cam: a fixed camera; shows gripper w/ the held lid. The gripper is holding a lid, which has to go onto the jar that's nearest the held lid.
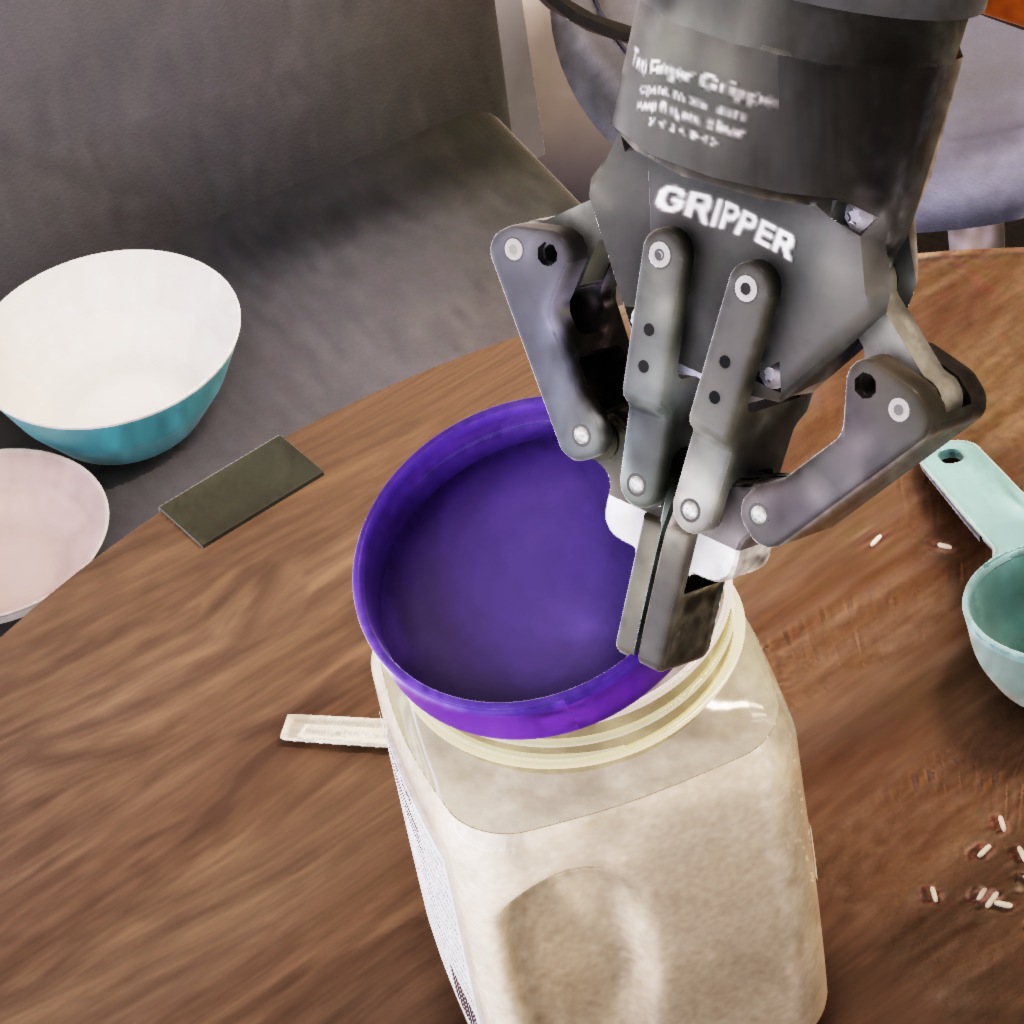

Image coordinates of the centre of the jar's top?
(562, 598)

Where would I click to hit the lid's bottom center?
(545, 583)

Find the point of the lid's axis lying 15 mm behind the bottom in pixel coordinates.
(528, 551)

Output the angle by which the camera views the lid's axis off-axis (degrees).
37°

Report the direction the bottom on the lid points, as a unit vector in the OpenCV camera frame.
[0.29, 0.55, 0.78]

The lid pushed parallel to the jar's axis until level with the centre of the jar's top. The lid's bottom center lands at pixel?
(552, 621)

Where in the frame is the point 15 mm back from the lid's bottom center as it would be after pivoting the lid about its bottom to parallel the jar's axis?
(537, 541)

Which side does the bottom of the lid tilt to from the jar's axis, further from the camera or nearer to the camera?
Further

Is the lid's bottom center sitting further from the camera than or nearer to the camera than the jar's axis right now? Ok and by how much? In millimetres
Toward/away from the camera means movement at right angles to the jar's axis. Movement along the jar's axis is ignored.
Nearer, 8 mm

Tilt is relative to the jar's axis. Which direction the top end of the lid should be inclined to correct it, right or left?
It should be inclined to the right.

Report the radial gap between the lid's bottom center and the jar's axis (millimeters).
9 mm
